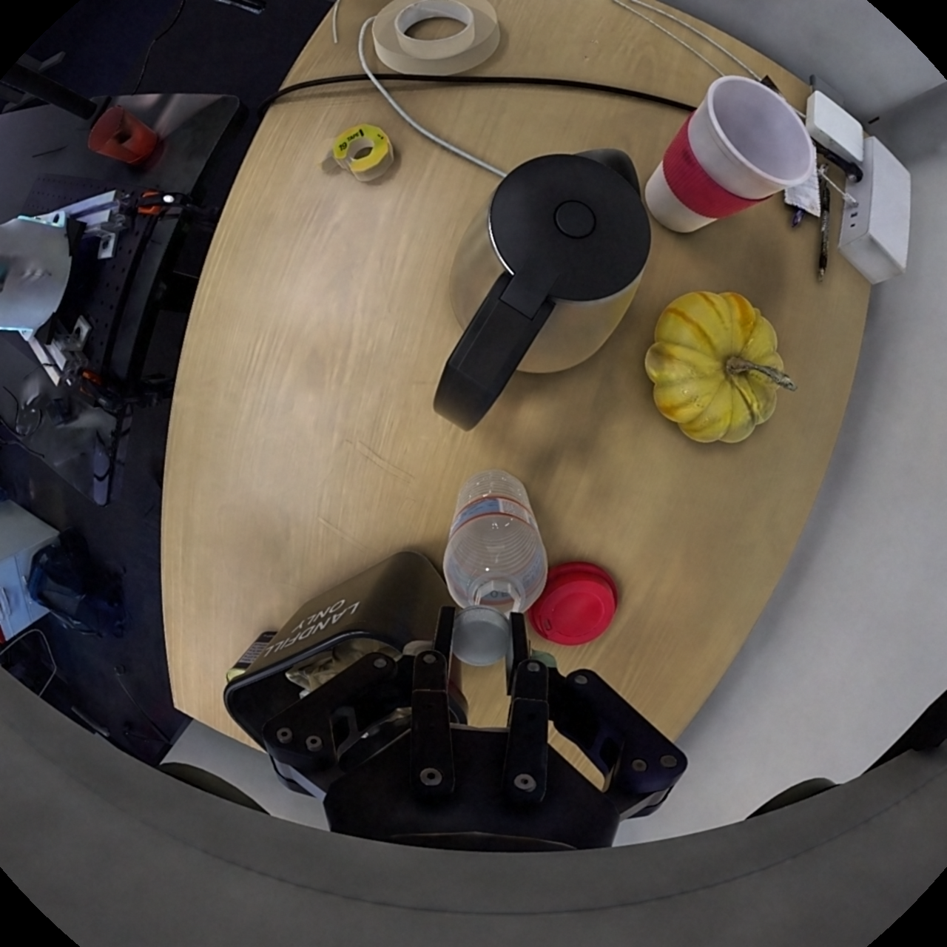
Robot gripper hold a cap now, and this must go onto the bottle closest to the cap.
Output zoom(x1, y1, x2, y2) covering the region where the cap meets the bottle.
zoom(430, 560, 580, 710)
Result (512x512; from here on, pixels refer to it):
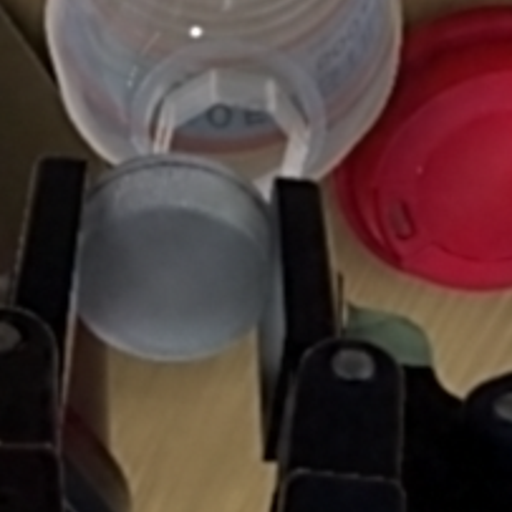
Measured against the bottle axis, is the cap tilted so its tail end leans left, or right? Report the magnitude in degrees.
Left, 1°
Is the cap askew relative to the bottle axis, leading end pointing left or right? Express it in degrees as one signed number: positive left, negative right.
-1
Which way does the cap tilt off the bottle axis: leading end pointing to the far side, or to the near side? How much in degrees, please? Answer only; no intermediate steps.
Near side, 1°
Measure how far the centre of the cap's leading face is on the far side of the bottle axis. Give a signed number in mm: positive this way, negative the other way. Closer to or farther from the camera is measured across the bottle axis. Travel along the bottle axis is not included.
2
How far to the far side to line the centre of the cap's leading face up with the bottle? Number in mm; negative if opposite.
-2
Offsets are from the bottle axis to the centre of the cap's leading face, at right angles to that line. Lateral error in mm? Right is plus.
-8 mm
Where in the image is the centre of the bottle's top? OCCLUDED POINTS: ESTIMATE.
[229, 162]
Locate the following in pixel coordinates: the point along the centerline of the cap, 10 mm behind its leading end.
[170, 278]
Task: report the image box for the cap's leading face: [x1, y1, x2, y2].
[70, 151, 275, 314]
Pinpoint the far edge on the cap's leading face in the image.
[174, 315]
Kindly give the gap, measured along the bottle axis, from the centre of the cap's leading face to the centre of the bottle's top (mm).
16 mm
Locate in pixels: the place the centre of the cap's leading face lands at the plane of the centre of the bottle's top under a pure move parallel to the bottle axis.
[174, 176]
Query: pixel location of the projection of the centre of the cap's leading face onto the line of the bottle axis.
[232, 221]
